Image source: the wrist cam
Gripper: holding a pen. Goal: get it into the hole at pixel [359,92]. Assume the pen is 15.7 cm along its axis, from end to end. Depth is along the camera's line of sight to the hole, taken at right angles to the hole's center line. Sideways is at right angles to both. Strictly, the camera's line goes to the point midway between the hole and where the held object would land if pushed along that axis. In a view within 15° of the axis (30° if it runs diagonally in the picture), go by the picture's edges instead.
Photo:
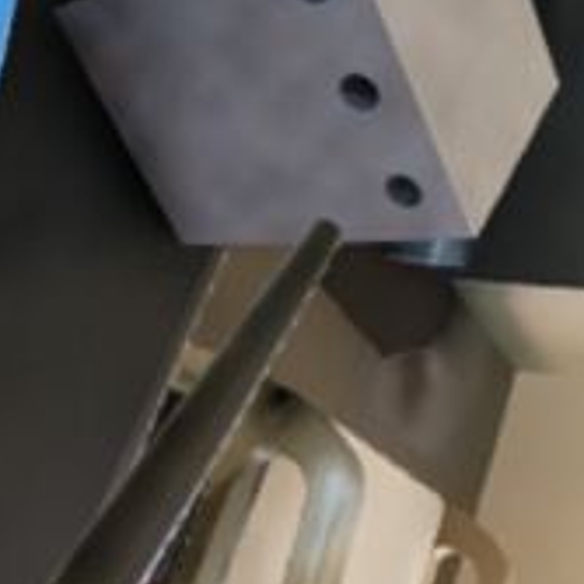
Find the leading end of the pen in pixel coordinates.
(329, 226)
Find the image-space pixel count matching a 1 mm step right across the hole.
7.5
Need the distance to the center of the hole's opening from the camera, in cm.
11.3 cm
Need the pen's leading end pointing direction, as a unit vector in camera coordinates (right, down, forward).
[0.35, -0.51, 0.79]
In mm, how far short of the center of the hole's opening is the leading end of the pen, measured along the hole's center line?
20.4 mm
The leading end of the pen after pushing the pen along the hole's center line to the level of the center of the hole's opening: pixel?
(400, 133)
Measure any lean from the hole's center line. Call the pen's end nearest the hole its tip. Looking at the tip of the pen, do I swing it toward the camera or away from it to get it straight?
Toward
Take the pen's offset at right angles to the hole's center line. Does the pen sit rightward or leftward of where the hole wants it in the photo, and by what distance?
Rightward, 7.8 mm
